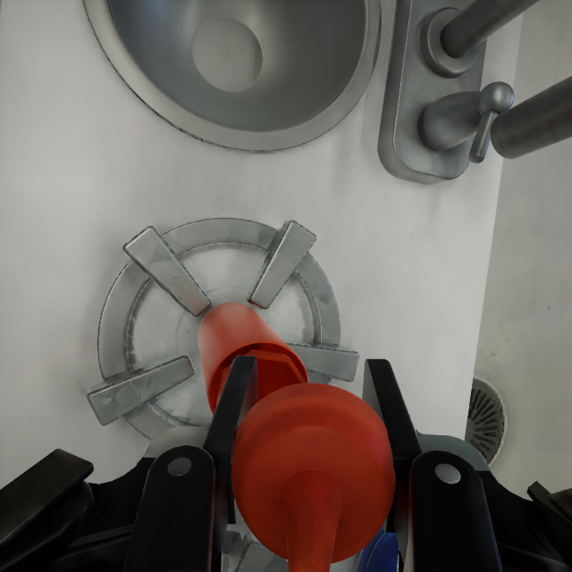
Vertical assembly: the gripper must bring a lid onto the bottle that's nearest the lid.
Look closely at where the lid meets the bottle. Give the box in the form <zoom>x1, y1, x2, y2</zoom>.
<zoom>220, 272, 520, 572</zoom>
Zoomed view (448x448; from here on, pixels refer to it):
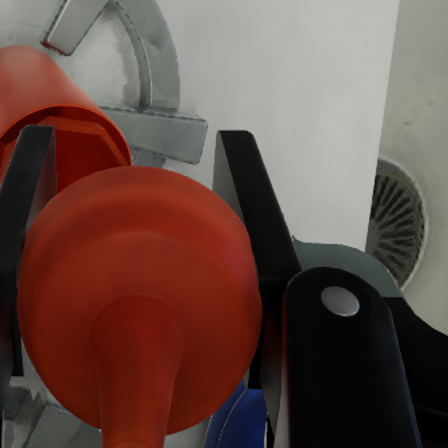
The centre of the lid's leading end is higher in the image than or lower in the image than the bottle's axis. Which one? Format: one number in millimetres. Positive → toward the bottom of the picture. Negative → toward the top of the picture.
+0.2
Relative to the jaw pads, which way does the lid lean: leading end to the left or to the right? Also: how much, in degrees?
left, 1°
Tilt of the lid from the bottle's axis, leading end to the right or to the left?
right
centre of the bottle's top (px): (67, 188)
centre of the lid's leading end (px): (137, 282)
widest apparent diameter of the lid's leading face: 243 px
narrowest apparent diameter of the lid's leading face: 232 px
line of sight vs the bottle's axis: 24°
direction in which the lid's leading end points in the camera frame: [0.05, -0.06, 1.00]
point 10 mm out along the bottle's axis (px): (79, 206)
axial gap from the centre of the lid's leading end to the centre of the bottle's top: 40.4 mm
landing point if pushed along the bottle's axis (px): (69, 189)
